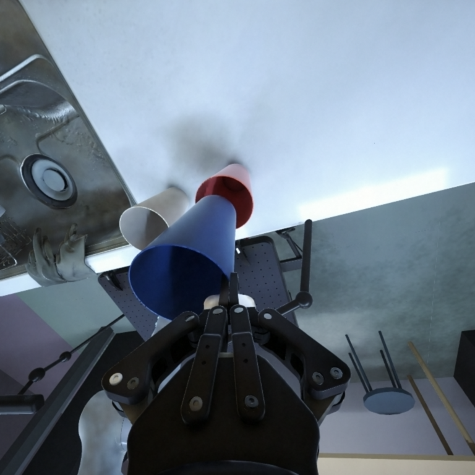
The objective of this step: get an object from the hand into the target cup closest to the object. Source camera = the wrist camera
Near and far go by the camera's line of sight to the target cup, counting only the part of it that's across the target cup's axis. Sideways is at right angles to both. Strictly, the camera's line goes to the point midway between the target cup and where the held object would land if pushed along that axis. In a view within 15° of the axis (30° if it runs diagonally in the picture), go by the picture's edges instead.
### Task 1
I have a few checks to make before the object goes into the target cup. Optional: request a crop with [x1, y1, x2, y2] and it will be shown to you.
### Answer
[110, 110, 310, 310]
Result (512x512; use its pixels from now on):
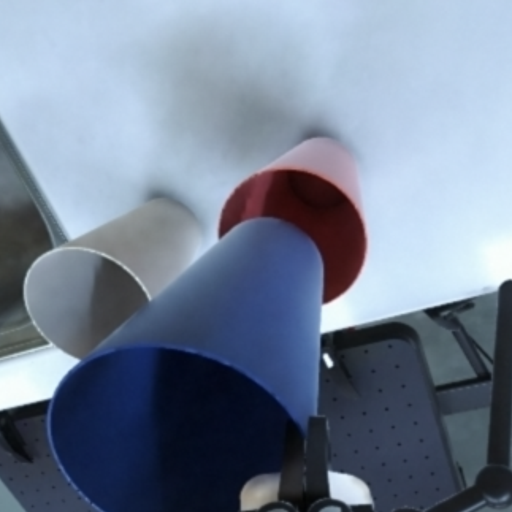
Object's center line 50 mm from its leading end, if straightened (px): (250, 308)
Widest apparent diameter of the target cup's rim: 148 px
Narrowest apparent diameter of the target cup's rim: 135 px
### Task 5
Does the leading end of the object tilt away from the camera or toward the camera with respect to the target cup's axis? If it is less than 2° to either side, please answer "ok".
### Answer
ok
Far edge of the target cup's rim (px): (264, 301)
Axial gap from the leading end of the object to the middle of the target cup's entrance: 26 mm
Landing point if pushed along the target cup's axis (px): (279, 248)
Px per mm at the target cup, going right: 1.7
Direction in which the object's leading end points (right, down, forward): [0.12, -0.51, 0.85]
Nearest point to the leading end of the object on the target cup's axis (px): (284, 260)
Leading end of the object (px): (271, 266)
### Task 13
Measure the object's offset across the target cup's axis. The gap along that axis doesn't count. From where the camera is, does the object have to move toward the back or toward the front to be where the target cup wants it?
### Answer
front
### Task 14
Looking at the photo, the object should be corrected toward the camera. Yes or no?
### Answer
Yes
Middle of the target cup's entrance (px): (291, 243)
